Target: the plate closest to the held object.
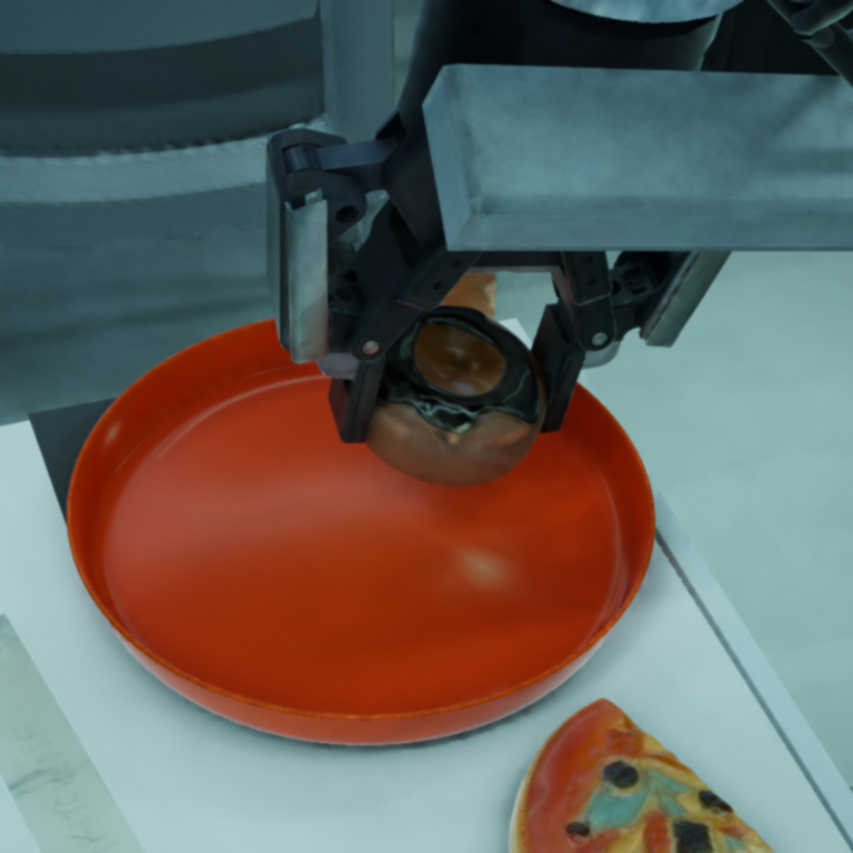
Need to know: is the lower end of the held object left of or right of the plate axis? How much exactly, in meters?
right, 0.023 m

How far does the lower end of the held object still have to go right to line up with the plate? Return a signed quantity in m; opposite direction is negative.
-0.023

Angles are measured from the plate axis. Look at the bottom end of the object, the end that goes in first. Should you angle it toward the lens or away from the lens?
toward

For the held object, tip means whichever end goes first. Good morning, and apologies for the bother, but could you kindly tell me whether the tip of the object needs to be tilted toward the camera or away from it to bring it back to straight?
Toward

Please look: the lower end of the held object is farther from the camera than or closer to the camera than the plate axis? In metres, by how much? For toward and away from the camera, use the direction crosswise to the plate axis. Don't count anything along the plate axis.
farther, 0.014 m

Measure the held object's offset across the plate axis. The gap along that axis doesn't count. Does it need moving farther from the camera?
No.

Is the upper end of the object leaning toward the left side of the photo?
No
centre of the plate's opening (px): [363, 495]
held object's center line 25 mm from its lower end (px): [459, 363]
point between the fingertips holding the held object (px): [439, 427]
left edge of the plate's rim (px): [75, 481]
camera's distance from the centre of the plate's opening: 61.9 cm
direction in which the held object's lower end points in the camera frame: [-0.23, 0.64, 0.73]
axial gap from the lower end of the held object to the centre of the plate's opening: 0.023 m
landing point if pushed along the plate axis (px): [437, 468]
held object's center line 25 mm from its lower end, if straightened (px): [444, 355]
